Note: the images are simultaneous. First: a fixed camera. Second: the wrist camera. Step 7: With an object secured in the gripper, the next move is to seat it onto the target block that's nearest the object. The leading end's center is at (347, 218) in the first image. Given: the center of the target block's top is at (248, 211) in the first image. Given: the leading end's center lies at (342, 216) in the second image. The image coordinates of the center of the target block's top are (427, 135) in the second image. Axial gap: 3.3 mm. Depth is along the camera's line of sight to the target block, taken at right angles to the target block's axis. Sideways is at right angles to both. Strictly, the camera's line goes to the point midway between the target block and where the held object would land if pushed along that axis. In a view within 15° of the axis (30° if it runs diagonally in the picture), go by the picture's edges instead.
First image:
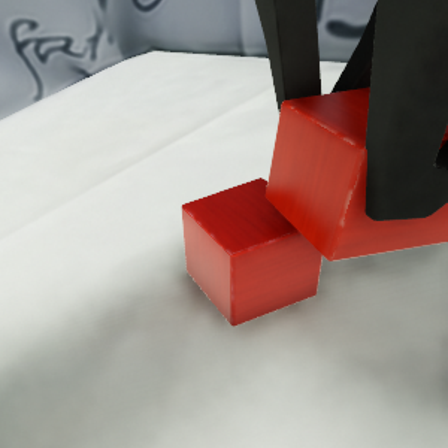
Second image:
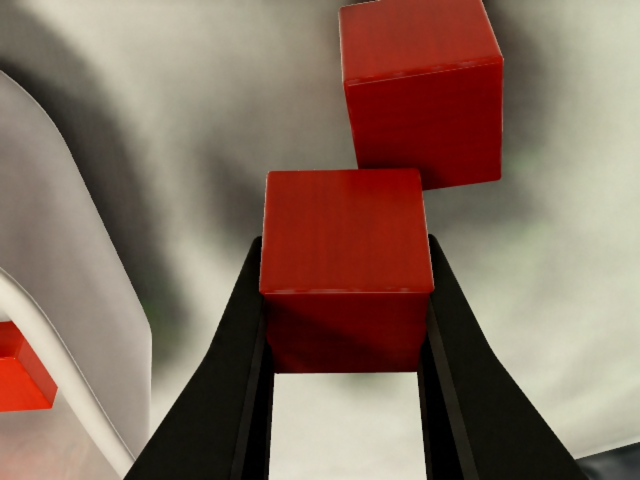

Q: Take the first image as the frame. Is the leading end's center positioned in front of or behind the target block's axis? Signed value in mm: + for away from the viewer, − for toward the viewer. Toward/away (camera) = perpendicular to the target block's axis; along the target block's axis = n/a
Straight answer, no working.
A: -4.4

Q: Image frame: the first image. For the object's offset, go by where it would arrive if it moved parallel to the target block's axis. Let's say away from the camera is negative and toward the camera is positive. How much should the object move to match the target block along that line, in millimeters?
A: -4.4 mm

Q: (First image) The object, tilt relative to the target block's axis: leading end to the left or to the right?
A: left

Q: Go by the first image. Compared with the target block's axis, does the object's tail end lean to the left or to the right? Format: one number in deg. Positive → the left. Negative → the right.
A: -5

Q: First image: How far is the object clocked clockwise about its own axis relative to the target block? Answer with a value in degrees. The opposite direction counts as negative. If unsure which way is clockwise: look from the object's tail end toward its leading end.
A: 9

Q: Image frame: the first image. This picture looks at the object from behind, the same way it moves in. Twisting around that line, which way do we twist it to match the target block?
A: Counterclockwise.
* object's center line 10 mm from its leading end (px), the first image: (357, 187)
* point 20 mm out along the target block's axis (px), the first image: (249, 155)
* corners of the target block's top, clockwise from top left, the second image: (341, 82), (505, 56), (503, 182), (363, 202)
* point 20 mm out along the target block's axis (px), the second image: (440, 200)
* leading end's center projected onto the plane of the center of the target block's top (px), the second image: (342, 206)
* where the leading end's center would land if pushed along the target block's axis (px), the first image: (345, 227)
